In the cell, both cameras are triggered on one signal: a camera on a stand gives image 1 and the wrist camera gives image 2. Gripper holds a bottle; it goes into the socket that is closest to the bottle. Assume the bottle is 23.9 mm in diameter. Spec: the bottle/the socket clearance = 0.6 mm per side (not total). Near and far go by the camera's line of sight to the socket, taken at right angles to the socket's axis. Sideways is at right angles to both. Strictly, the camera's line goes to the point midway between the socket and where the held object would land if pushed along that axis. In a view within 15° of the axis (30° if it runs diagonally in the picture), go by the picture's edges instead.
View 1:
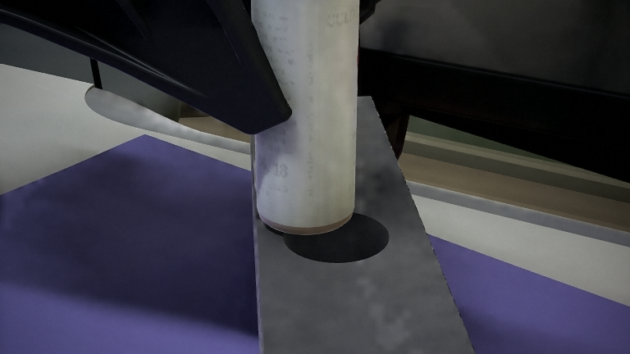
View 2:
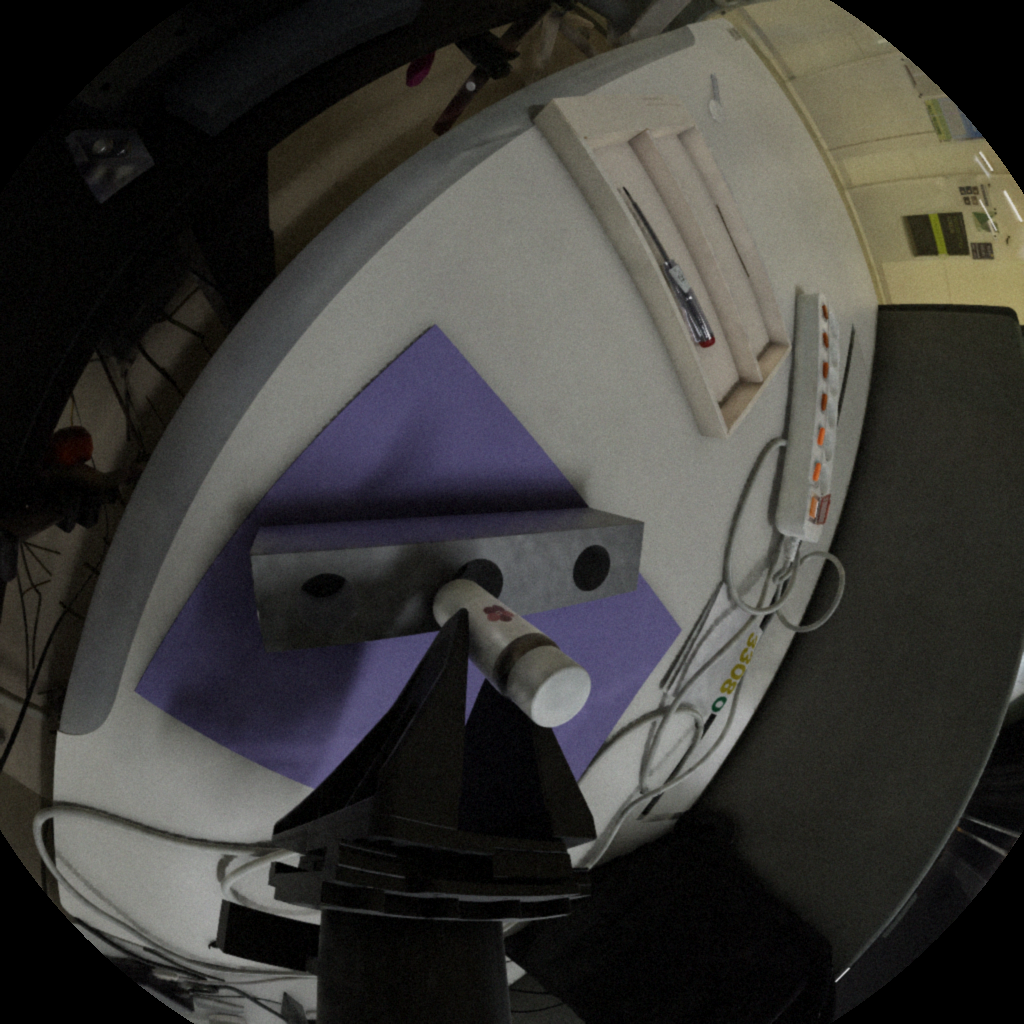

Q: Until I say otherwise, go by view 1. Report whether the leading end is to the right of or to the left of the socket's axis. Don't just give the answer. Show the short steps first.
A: Leading end at (305,214), socket at (336,235)
Gap along the axis ≈ 0.7 mm
Pushed straight in, it lands at (305,217)
Its miss has a component of 30.4 px to the left
Scale that way ≈ 4.14 px/mm
Offset = 30.4 / 4.14 = 7.3 mm
So: left

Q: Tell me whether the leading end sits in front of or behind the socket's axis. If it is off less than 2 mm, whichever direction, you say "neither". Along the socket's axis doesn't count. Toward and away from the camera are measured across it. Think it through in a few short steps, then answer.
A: View 1: leading end at (305,214), socket at (336,235)
View 2: leading end at (457,603), socket at (477,586)
Let g be the gap along the axis, d the offset away from view 1's camera, and s the offset to the right in view 1
s ≈ -7.3 mm
In view 1 it looks 5.1 mm out along the axis: 0.87 g + 0.49 d + 0.01 s = 5.1
In view 2 it looks -2.3 mm out along the axis: 0.53 g - 0.68 d - 0.5 s = -2.3
Solving: g = 0.7 mm, d = 9.3 mm
So: behind
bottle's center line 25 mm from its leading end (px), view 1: (305,119)
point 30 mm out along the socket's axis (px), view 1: (337,117)
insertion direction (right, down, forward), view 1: [0.00, 0.90, 0.43]
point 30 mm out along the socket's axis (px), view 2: (511,611)
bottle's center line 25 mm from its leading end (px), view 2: (482,626)
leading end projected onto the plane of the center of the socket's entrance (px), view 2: (456,602)

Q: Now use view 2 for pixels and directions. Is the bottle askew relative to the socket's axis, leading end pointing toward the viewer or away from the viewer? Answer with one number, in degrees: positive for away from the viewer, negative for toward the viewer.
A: 0
